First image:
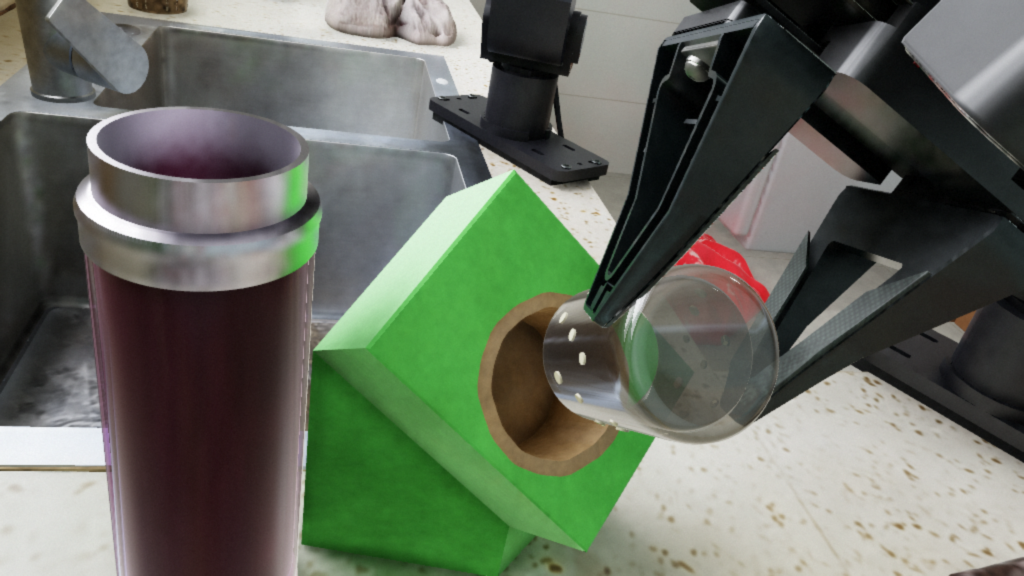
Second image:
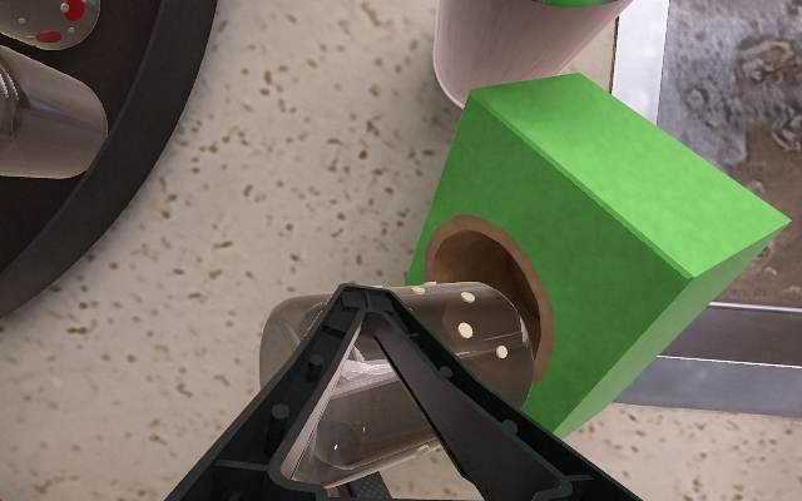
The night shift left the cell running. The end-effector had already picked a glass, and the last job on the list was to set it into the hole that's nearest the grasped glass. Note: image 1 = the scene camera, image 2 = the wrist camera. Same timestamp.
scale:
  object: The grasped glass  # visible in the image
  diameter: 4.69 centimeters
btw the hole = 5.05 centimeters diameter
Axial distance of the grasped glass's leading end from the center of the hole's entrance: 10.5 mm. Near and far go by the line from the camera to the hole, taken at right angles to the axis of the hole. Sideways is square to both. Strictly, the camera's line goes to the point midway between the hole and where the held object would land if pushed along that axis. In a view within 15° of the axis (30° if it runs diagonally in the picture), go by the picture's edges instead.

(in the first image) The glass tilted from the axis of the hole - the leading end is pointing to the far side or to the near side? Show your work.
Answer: If it were straight, the glass would be seen about 38° from end-on
It's seen about 25° from end-on
Its rear end leans 38 - 25 = 13° to the near side, so its leading end points to the far side
Final answer: far side
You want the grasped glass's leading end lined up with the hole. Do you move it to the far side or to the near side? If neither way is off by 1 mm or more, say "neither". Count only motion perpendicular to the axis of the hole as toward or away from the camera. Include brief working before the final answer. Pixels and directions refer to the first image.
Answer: The first image: leading end at (602, 354), hole at (558, 383)
The second image: leading end at (482, 351), hole at (480, 304)
Let g be the gap along the axis, d the offset away from the first image's camera, and s the offset downward in the first image
s ≈ -9.7 mm
In the first image it looks 14.1 mm out along the axis: 0.57 g + 0.82 d + 0.03 s = 14.1
In the second image it looks 13.3 mm across the axis (down is positive): 0.91 d - 0.42 s = 13.3
Solving: g = 10.7 mm, d = 10.1 mm
Final answer: near side
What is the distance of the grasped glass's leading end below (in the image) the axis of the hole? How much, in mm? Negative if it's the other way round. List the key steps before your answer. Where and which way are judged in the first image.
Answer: Leading end at (602, 354), hole at (558, 383)
Gap along the axis ≈ 10.5 mm
Pushed straight in, it lands at (583, 354)
Its miss has a component of 29.2 px toward the top of the picture
Scale that way ≈ 3.02 px/mm
Offset = 29.2 / 3.02 = 9.7 mm
Final answer: -9.7
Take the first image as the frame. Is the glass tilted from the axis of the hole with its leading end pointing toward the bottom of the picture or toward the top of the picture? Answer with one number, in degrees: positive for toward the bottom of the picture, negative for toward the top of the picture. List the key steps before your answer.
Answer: Leading end at (602, 354)
50 mm back along its center line: (682, 353)
If it were straight, that would be at (715, 352)
The difference has a component of 1.9 px toward the bottom of the picture
At about 3.73 px/mm, that's 1.9 / 3.73 = 0.5 mm
Its rear end leans asin(0.5 / 50) = 1° that way, so its leading end points toward the top of the picture
Final answer: -1
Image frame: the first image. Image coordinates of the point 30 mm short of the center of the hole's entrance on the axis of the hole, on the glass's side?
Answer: (615, 385)
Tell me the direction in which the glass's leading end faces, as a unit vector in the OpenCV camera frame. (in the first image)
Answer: [-0.32, 0.08, 0.94]
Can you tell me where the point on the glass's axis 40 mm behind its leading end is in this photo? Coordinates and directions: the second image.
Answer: (369, 375)
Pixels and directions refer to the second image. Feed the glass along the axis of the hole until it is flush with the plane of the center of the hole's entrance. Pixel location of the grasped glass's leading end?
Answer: (506, 339)
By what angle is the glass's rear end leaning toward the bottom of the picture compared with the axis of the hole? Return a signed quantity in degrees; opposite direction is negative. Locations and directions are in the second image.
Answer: -11
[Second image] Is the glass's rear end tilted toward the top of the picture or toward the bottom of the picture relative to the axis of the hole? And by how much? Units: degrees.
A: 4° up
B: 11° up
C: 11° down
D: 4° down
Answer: B
